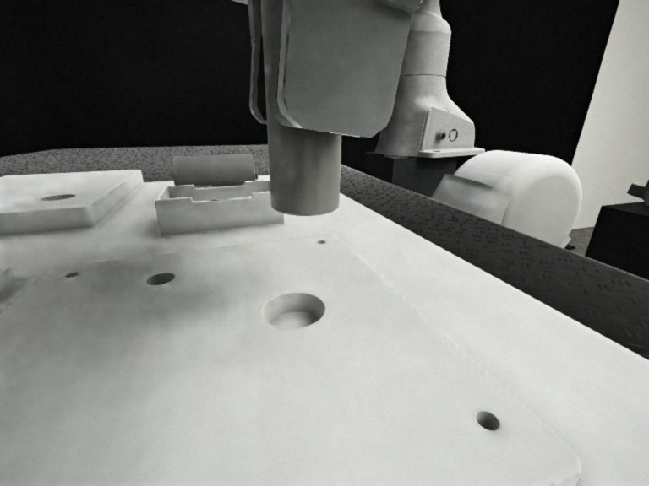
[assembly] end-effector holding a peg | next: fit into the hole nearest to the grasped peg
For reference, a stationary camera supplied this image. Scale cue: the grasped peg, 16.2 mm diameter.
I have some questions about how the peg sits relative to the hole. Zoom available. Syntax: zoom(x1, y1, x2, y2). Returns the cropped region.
zoom(150, 120, 450, 420)
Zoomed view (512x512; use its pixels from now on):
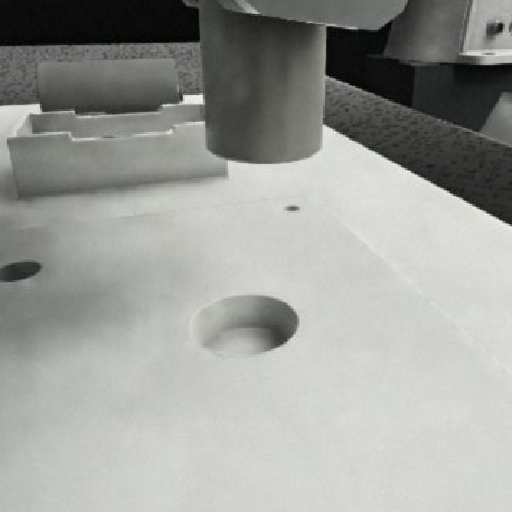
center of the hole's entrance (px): [244, 321]
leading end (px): [264, 148]
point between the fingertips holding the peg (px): [255, 25]
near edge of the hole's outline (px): [244, 354]
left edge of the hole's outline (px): [190, 324]
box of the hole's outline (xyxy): [190, 294, 297, 354]
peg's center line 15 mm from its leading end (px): [263, 36]
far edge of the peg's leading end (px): [262, 134]
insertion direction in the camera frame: [0.00, 0.93, 0.37]
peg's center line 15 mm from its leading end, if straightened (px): [261, 36]
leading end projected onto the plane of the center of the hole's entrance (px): [269, 325]

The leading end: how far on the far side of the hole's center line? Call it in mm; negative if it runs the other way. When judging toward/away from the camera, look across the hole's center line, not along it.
-1

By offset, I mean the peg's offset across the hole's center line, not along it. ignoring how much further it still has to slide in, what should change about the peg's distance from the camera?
make it farther

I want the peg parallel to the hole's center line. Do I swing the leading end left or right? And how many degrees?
right, 1°
